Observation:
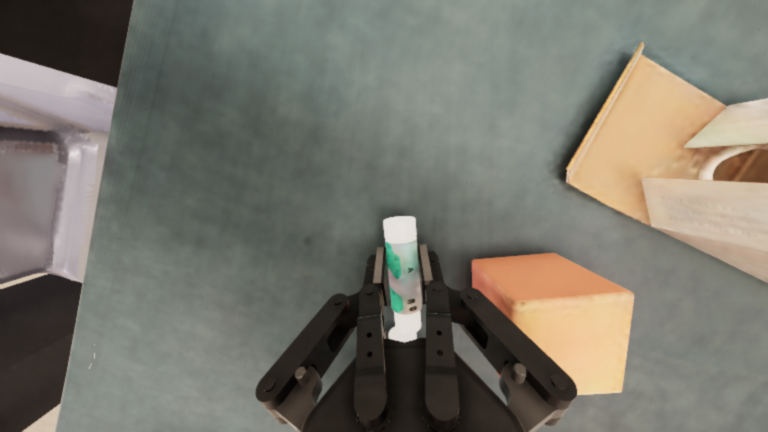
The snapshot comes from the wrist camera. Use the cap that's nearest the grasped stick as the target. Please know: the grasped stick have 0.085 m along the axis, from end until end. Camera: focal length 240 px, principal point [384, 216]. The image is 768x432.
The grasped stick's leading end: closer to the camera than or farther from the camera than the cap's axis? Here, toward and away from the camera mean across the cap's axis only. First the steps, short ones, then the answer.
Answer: Leading end at [408, 325], cap at [402, 333]
Gap along the axis ≈ 15.5 mm
Pushed straight in, it lands at [409, 343]
Its miss has a component of 9.8 px closer to the camera
Scale that way ≈ 0.86 px/mm
Offset = 9.8 / 0.86 = 11.4 mm
=> closer
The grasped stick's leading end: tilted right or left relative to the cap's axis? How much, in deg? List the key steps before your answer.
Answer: Leading end at [408, 325]
50 mm back along its center line: [403, 264]
If it were straight, that would be at [404, 265]
The difference has a component of 1.0 px left
At about 1.36 px/mm, that's 1.0 / 1.36 = 0.7 mm
Its tail end leans asin(0.7 / 50) = 1° that way, so its leading end points right
=> right, 1°
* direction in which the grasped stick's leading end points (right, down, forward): [0.09, 0.98, 0.17]
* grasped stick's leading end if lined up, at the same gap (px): [401, 317]
